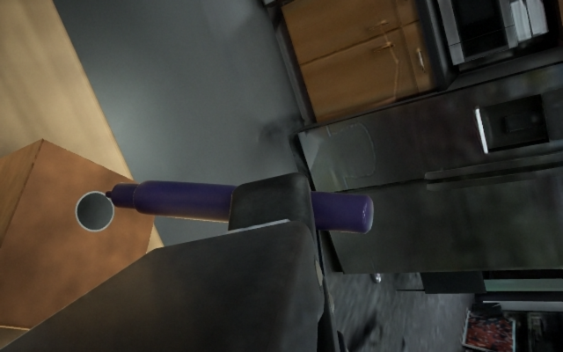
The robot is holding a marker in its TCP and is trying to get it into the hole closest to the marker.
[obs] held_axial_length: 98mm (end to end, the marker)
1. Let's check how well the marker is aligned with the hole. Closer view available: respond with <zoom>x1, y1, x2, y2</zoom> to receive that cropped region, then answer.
<zoom>40, 70, 260, 290</zoom>
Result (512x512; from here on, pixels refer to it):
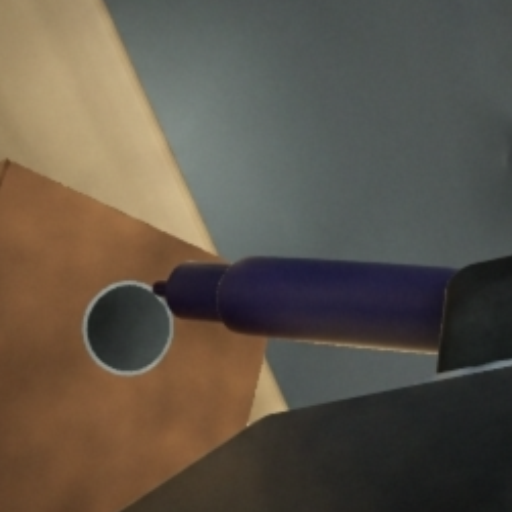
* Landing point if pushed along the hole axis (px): (114, 298)
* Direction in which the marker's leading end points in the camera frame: [-0.90, -0.04, 0.42]

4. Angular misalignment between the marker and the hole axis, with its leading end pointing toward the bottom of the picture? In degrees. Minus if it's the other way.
-14

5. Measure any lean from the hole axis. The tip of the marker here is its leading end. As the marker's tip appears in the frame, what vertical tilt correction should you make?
Tip tilted down
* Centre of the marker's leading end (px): (155, 287)

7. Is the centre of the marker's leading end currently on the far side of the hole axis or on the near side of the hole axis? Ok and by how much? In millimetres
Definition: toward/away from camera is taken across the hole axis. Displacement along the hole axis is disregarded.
Near side, 1.3 mm

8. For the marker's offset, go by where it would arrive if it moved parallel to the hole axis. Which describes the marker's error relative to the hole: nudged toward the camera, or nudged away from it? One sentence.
It's nudged toward the camera.

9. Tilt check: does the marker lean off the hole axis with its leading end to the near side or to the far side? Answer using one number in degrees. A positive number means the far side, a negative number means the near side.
-7

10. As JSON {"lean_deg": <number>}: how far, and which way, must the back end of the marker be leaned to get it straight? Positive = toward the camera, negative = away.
{"lean_deg": 7}
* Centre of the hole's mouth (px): (130, 327)
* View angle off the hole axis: 31 degrees
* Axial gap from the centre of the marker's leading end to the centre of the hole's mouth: 11.9 mm
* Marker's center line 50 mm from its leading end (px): (416, 310)
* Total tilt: 15 degrees
